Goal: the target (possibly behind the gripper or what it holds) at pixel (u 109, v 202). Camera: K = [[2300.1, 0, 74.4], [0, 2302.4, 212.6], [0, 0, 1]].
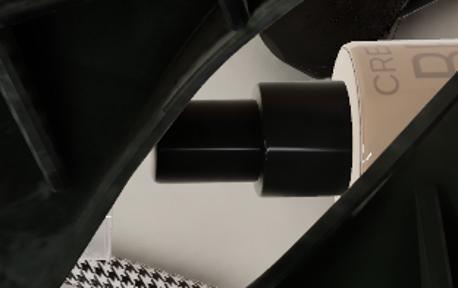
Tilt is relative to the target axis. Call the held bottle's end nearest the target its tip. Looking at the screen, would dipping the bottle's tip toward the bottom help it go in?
No
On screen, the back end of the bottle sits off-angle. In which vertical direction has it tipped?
Up
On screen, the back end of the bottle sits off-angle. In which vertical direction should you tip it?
Down
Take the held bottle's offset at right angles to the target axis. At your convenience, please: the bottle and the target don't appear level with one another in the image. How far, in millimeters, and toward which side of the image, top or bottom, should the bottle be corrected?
Toward the bottom, 11.4 mm
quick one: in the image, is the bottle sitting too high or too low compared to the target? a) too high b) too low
a
